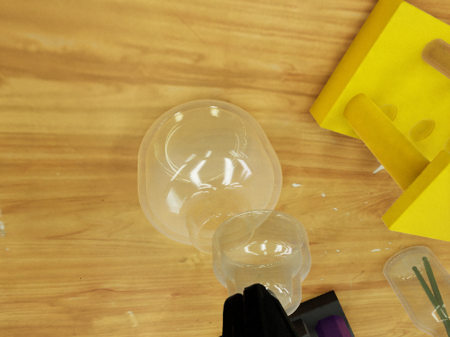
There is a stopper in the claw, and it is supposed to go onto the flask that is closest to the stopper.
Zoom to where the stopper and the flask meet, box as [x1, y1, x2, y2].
[140, 110, 330, 300]
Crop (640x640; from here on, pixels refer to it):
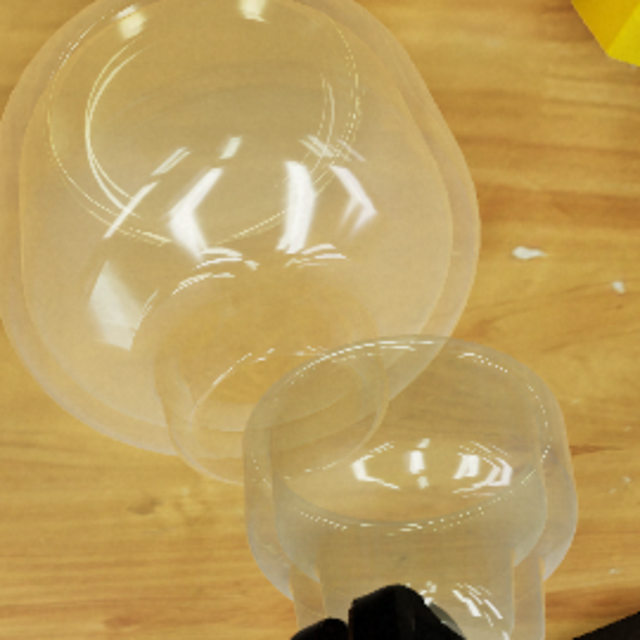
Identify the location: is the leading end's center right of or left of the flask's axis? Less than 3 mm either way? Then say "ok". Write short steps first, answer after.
Leading end at (402,438), flask at (283,421)
Gap along the axis ≈ 15.4 mm
Pushed straight on, it lands at (371,347)
Its miss has a component of 105.4 px right
Scale that way ≈ 7.52 px/mm
Offset = 105.4 / 7.52 = 14.0 mm
So: right
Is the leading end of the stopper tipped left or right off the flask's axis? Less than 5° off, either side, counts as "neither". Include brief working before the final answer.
Leading end at (402,438)
20 mm back along its center line: (416,583)
If it were straight, that would be at (449,577)
The difference has a component of 33.3 px left
At about 9.06 px/mm, that's 33.3 / 9.06 = 3.7 mm
Its back end leans asin(3.7 / 20) = 11° that way, so its leading end points right
So: right
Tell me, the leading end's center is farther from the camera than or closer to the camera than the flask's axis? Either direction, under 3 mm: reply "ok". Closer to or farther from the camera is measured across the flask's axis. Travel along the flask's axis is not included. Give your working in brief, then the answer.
Leading end at (402,438), flask at (283,421)
Gap along the axis ≈ 15.4 mm
Pushed straight on, it lands at (371,347)
Its miss has a component of 45.3 px closer to the camera
Scale that way ≈ 4.93 px/mm
Offset = 45.3 / 4.93 = 9.2 mm
So: closer
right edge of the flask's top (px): (387,390)
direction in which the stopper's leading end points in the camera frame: [-0.01, -0.66, 0.75]
